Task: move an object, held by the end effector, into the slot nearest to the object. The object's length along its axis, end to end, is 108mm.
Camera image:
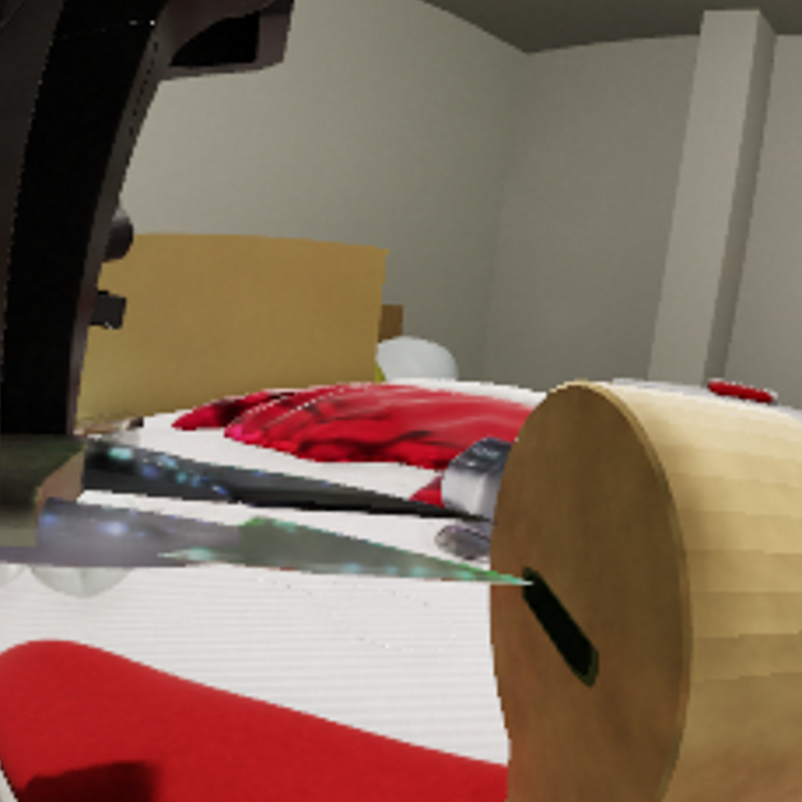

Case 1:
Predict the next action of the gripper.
Swing the object's tail end 9° down in the image and 8° away from the camera, pivoting on its leading end. Move the object 7.9 mm down in the image and 4.9 mm away from the camera. Then push it straight in.
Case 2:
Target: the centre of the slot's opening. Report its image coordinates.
(554, 619)
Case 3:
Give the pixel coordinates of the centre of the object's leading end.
(520, 552)
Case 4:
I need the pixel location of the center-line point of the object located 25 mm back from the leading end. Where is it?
(292, 517)
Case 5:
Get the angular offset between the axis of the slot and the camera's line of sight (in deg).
68
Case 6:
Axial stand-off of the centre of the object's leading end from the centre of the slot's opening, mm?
5.8 mm
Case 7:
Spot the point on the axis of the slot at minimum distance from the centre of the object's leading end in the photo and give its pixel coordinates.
(509, 622)
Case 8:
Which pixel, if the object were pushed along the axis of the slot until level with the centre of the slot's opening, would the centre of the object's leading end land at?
(568, 551)
